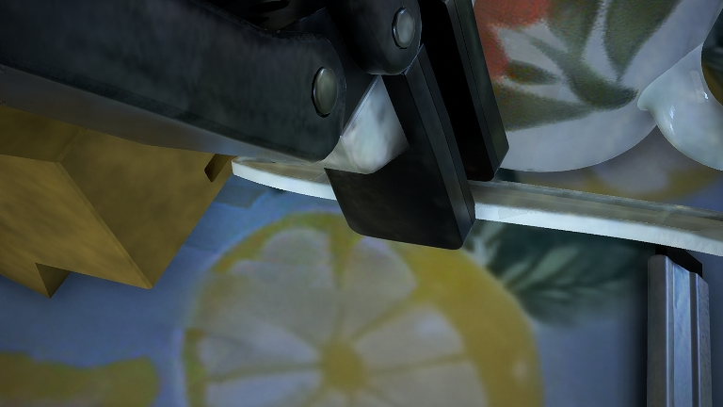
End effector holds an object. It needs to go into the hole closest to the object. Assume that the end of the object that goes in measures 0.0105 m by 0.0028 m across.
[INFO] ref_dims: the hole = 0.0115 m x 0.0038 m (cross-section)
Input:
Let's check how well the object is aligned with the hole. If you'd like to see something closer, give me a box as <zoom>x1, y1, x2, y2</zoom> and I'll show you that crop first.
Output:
<zoom>160, 90, 330, 260</zoom>
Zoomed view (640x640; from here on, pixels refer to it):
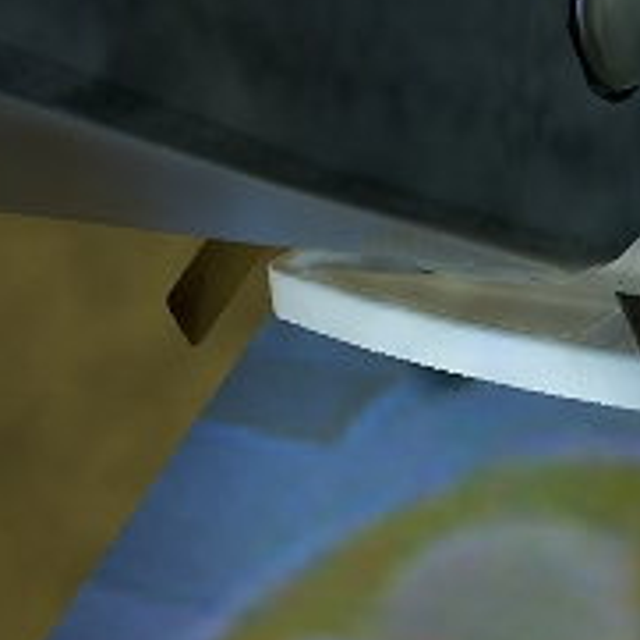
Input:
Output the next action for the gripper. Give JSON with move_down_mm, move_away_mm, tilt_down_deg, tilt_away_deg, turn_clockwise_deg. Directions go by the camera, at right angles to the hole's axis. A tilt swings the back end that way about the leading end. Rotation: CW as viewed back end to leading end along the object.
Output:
{"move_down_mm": -1.5, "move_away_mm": -1.1, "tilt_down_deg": 0, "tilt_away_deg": 0, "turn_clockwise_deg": -25}
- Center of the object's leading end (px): [279, 280]
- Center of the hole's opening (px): [235, 245]
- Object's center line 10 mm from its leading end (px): [436, 302]
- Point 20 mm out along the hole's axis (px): [557, 287]
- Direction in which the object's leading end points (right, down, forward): [-0.85, -0.13, 0.51]
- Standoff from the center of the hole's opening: 2 mm
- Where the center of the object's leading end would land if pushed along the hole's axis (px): [245, 275]
